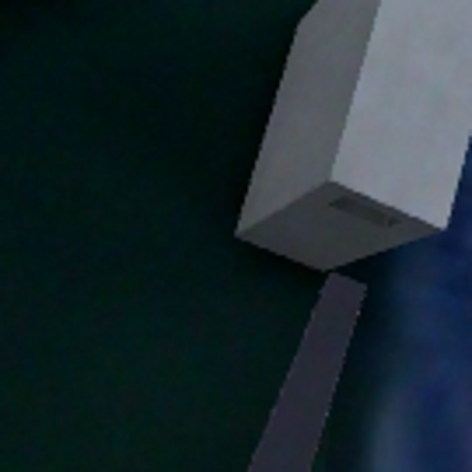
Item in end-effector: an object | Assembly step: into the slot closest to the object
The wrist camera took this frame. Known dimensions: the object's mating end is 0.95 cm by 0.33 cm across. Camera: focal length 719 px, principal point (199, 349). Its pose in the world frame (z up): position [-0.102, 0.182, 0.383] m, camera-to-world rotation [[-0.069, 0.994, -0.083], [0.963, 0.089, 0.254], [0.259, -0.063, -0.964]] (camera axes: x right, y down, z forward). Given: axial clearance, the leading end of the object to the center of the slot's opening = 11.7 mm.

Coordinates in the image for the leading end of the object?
(347, 279)
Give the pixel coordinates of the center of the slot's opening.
(365, 212)
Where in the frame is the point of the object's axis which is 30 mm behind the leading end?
(290, 435)
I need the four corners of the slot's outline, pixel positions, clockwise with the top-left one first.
(327, 204), (343, 195), (403, 221), (385, 228)
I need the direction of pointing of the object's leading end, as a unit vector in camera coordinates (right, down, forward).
[0.36, -0.93, 0.11]
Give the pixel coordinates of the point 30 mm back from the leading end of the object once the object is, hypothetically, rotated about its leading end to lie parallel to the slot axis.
(303, 439)
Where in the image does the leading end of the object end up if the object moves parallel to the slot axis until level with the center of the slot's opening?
(364, 219)
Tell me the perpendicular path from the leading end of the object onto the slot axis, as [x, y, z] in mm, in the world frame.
[-0.3, -1.5, 3.1]
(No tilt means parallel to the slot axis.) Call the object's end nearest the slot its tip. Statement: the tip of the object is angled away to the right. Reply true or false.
true
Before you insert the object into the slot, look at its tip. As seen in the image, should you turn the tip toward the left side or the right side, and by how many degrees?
The left side, 4.4 degrees
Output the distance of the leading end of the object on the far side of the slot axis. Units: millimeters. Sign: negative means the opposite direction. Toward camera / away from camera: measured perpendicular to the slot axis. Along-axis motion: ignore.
3.4
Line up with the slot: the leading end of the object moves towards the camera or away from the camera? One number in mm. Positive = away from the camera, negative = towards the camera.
-3.4
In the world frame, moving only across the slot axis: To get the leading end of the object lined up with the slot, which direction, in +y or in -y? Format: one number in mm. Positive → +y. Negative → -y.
-1.5
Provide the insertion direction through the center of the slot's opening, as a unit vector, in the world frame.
[-0.97, 0.23, 0.00]
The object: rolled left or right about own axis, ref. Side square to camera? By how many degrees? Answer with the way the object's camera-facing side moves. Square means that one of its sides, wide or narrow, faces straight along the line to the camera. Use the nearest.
Unclear from this view: probably between 15.0 degrees left and 16.0 degrees right. A closer look or another angle would help.
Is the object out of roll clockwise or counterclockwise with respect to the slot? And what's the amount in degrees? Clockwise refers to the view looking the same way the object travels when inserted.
Unclear from this view: somewhere between 4.0 degrees counterclockwise and 35.0 degrees counterclockwise. A closer look or another angle would help.
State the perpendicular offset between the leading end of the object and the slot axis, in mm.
3.4 mm
